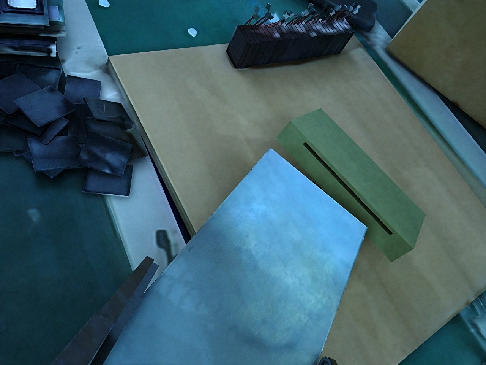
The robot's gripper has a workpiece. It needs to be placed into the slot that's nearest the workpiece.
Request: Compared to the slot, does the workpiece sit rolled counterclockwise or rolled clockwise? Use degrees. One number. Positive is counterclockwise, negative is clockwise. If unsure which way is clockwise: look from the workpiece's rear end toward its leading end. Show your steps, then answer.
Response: Across its leading end, its midline runs from [270, 148] to [367, 227]
Matched to the slot, that would run from [270, 147] to [366, 228]
So it's rolled about 1° counterclockwise
=> 1

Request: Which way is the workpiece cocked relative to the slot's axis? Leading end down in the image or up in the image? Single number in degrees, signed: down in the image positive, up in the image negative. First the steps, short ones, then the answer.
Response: Leading end at [318, 187]
50 mm back along its center line: [287, 240]
If it were straight, that would be at [283, 218]
The difference has a component of 21.8 px down in the image
At about 1.67 px/mm, that's 21.8 / 1.67 = 13.1 mm
Its rear end leans asin(13.1 / 50) = 15° that way, so its leading end points up in the image
=> -15

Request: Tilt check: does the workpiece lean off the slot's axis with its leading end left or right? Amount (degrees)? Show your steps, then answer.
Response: Leading end at [318, 187]
50 mm back along its center line: [287, 240]
If it were straight, that would be at [283, 218]
The difference has a component of 4.3 px right
At about 1.77 px/mm, that's 4.3 / 1.77 = 2.4 mm
Its rear end leans asin(2.4 / 50) = 3° that way, so its leading end points left
=> left, 3 deg

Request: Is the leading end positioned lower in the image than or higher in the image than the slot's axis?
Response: higher
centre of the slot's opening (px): [346, 187]
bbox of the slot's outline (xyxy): [302, 141, 393, 235]
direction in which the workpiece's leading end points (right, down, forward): [0.47, -0.55, 0.69]
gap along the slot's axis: 15.3 mm
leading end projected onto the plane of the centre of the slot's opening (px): [326, 180]
